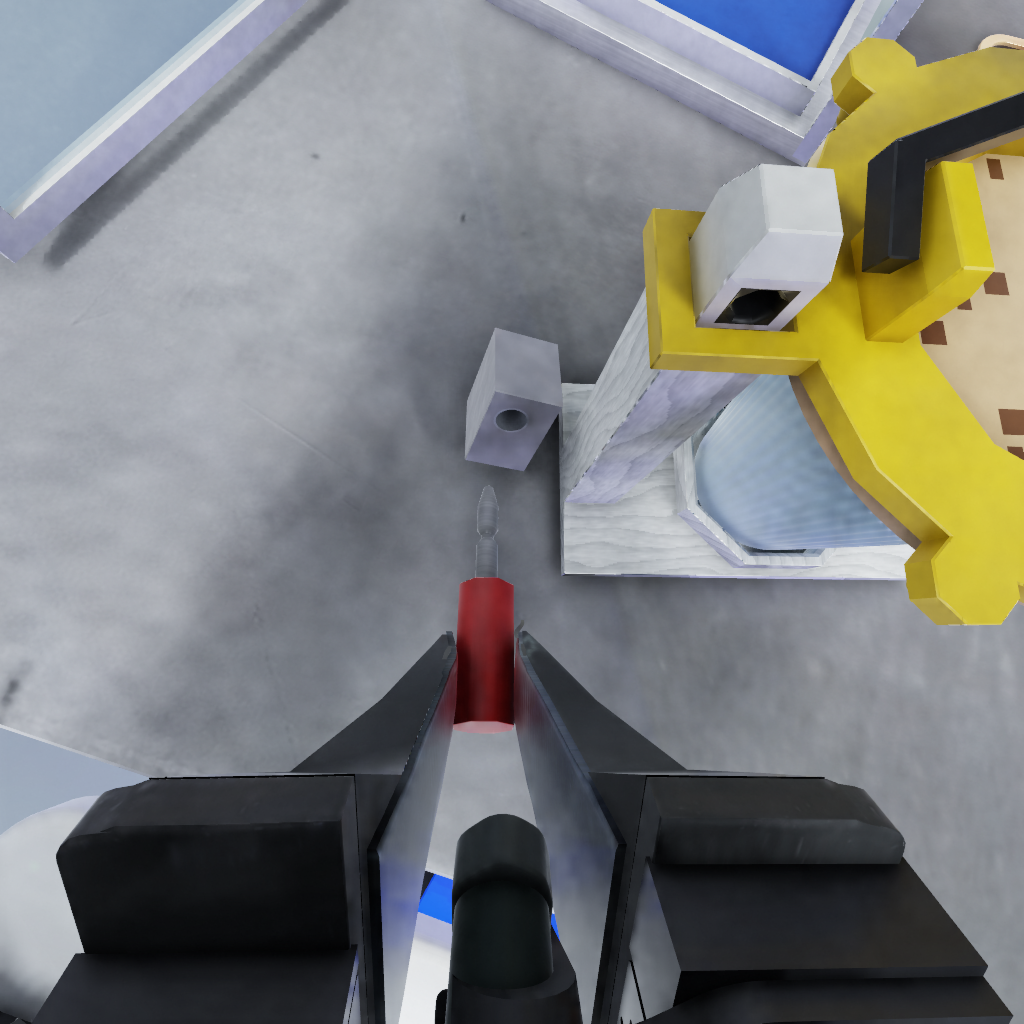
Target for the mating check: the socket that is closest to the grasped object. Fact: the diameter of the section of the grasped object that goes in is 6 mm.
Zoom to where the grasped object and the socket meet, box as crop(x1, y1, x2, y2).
crop(370, 350, 600, 580)
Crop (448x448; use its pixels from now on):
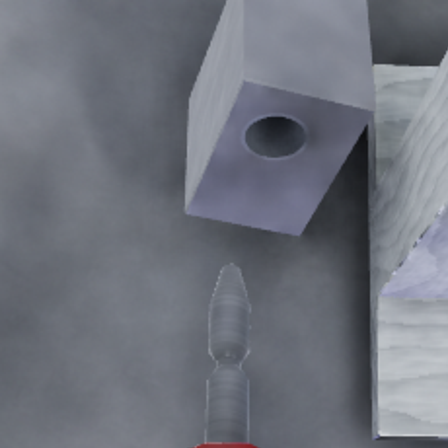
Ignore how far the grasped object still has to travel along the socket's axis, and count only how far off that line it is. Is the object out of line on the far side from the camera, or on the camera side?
On the camera side, 1.3 mm.
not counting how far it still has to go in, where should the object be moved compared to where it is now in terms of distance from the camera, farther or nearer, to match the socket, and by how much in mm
farther, 1.3 mm
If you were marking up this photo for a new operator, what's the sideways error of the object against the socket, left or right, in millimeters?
Left, 7.1 mm
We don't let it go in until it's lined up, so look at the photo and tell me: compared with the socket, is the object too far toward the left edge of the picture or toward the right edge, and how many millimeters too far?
Toward the left edge, 7.1 mm
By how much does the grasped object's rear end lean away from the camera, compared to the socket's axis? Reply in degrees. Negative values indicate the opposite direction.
0
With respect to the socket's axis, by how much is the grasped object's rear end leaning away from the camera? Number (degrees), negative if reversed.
0
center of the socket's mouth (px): (275, 137)
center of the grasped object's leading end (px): (230, 268)
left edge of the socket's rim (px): (244, 137)
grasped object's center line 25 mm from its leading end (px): (227, 416)
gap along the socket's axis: 27.5 mm
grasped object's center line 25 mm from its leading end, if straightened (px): (229, 415)
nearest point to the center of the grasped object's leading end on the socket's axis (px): (277, 272)
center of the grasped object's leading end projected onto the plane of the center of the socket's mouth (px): (232, 132)
